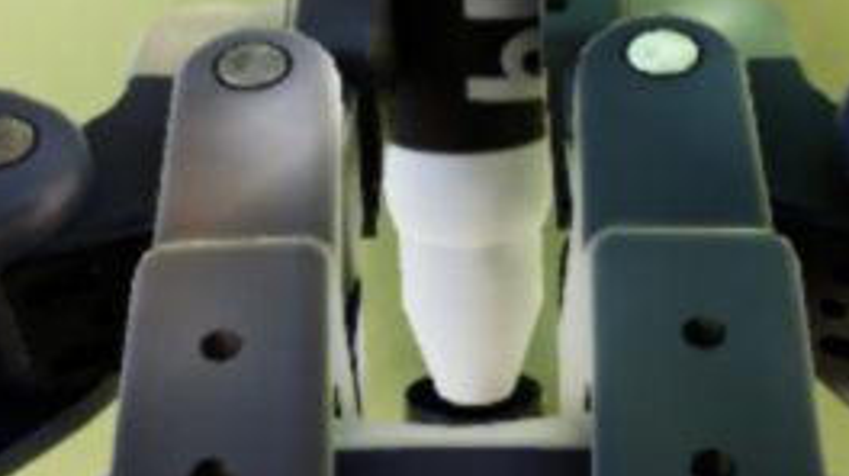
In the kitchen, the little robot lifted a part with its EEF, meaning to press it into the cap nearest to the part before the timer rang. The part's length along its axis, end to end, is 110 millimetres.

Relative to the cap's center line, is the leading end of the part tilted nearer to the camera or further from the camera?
Further
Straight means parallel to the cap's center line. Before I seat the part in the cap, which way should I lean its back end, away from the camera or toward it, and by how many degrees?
Away from the camera, by 5 degrees.
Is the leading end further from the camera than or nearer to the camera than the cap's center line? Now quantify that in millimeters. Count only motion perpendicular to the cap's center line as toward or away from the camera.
Nearer, 1.6 mm
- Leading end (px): (475,387)
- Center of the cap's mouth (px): (473,394)
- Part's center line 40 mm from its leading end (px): (462,17)
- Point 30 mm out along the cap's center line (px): (459,119)
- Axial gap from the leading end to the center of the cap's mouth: 1.3 mm
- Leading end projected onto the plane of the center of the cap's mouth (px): (476,399)
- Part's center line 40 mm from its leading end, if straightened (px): (456,12)
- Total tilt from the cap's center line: 5°
